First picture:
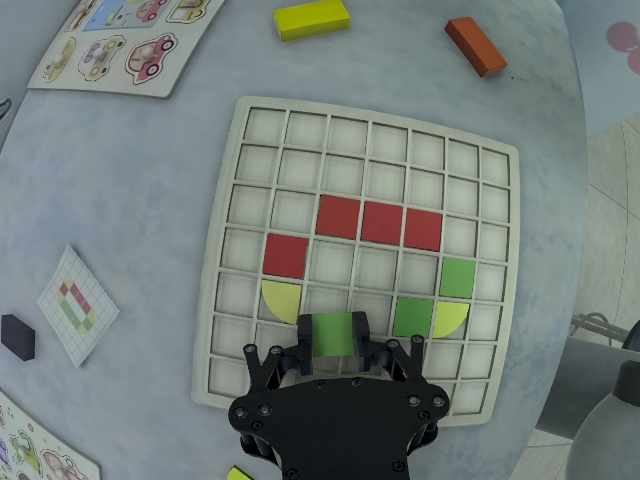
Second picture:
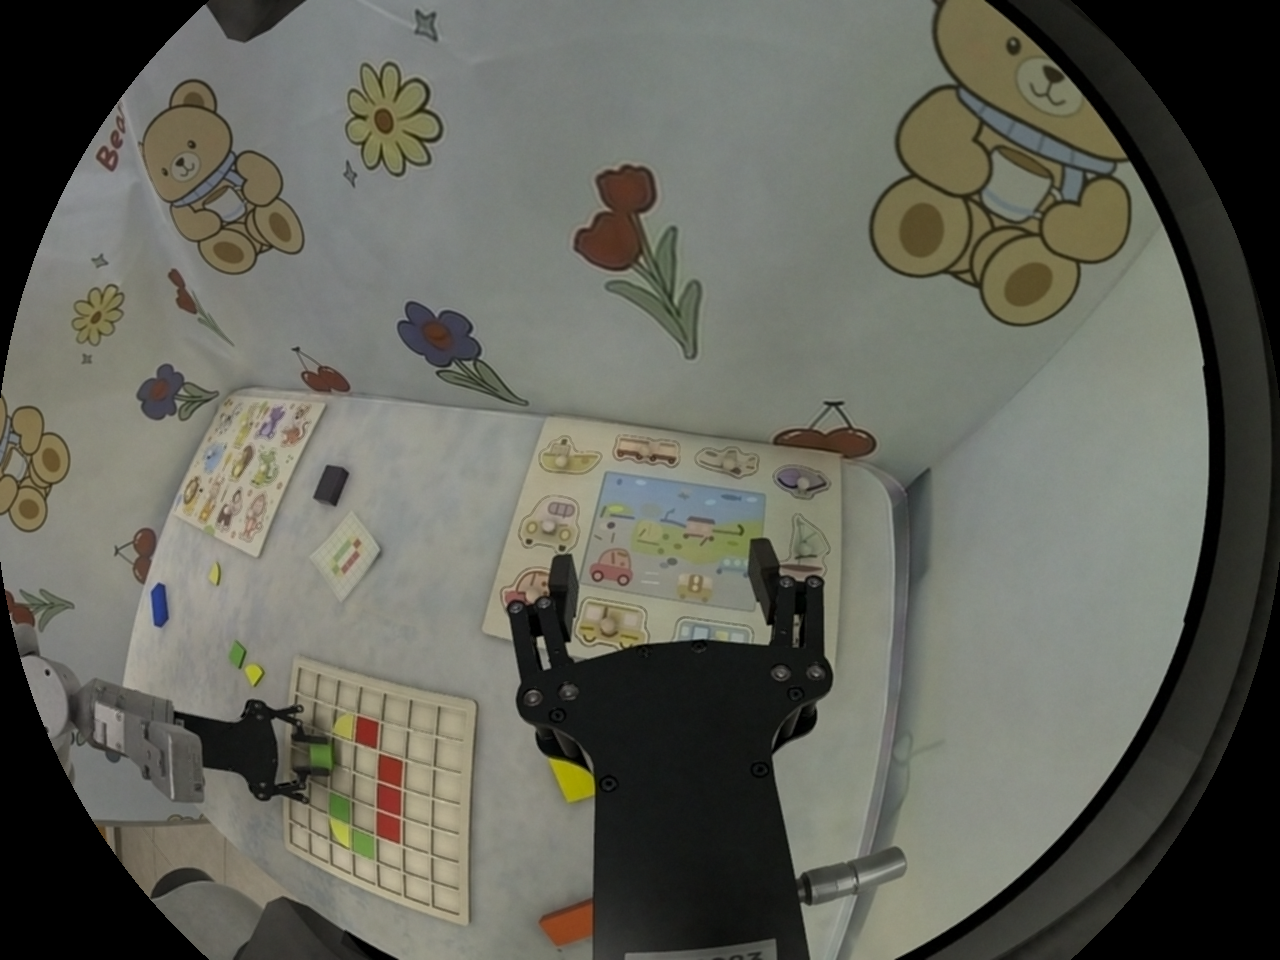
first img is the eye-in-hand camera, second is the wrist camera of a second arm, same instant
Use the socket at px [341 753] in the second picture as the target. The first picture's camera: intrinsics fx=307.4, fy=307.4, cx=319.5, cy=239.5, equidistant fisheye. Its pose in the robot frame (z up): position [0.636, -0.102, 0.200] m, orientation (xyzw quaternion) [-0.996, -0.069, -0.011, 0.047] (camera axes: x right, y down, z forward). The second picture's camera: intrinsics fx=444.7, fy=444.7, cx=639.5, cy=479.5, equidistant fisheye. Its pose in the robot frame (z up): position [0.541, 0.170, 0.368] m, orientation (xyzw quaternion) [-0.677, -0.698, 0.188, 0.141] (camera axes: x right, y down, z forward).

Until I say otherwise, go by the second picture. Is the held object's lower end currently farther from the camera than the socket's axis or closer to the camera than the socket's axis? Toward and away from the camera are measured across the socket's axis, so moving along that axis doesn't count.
Farther

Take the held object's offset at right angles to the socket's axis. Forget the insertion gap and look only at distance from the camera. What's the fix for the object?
Move it toward the camera.

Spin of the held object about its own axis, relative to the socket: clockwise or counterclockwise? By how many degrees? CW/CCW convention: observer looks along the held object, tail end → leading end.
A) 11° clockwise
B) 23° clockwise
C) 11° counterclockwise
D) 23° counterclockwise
C

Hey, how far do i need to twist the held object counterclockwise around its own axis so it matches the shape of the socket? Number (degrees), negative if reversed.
-11

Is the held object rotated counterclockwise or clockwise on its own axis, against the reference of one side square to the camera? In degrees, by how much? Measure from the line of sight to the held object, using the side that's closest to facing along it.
9° clockwise
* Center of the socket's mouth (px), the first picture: [325, 308]
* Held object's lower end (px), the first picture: [332, 334]
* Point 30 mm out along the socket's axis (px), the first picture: [328, 315]
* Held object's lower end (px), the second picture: [322, 754]
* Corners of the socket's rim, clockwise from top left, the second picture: [332, 736], [352, 744], [350, 770], [330, 762]
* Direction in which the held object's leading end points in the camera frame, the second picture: [-0.04, 0.49, 0.87]
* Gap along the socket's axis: 12.6 mm
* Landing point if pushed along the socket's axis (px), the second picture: [331, 754]
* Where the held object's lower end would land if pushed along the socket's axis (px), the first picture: [331, 330]

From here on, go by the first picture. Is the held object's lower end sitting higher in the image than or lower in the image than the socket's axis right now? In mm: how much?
13.9 mm lower

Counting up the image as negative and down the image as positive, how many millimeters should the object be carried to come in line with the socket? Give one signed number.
-13.9 mm
